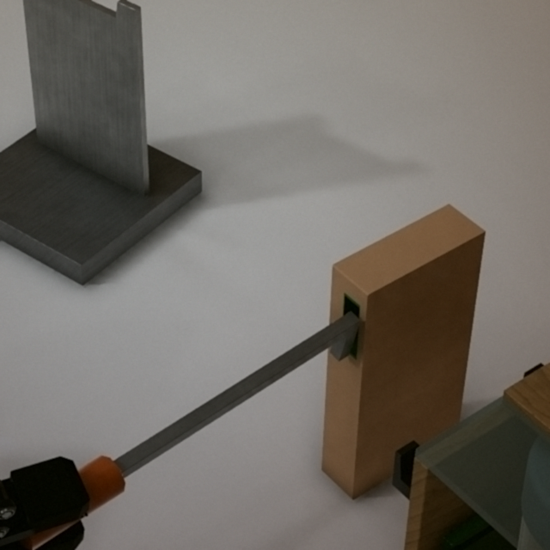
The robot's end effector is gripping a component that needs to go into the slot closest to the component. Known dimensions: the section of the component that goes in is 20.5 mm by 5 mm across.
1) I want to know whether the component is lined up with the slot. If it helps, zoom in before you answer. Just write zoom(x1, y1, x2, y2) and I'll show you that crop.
zoom(170, 240, 410, 480)
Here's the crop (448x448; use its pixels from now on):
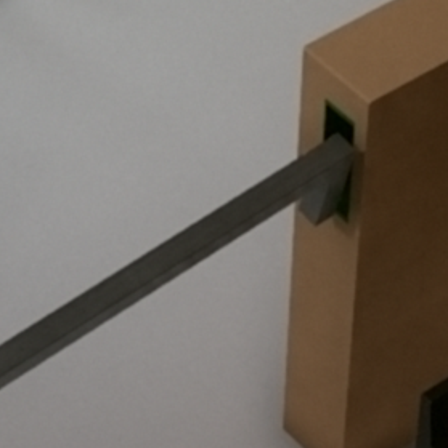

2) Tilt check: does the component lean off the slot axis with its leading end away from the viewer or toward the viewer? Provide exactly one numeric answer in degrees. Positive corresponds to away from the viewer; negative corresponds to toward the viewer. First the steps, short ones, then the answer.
Leading end at [336, 173]
50 mm back along its center line: [124, 309]
If it were straight, that would be at [113, 296]
The difference has a component of 2.8 px toward the viewer
At about 2.4 px/mm, that's 2.8 / 2.4 = 1.2 mm
Its tail end leans asin(1.2 / 50) = 1° that way, so its leading end points away from the viewer
Answer: 1

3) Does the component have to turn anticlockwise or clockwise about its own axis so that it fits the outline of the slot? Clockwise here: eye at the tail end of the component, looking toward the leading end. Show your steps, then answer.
Across its leading end, its midline runs from [327, 164] to [345, 183]
Matched to the slot, that would run from [327, 166] to [346, 181]
So it's rolled about 13° clockwise
Answer: anticlockwise

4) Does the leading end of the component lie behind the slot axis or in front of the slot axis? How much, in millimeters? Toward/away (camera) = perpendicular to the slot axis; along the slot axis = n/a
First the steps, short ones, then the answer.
Leading end at [336, 173], slot at [336, 161]
Gap along the axis ≈ 1.6 mm
Pushed straight in, it lands at [343, 170]
Its miss has a component of 1.6 px toward the viewer
Scale that way ≈ 2.72 px/mm
Offset = 1.6 / 2.72 = 0.6 mm
Answer: 0.6 mm in front

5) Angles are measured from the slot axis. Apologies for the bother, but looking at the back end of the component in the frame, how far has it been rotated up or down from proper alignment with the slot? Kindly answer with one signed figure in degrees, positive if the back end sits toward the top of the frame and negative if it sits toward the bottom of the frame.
-3°

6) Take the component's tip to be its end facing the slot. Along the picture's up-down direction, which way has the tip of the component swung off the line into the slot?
Upward
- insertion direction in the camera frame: [0.79, -0.40, 0.46]
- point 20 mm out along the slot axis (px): [250, 209]
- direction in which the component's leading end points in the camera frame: [0.75, -0.45, 0.49]
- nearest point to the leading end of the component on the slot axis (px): [330, 165]
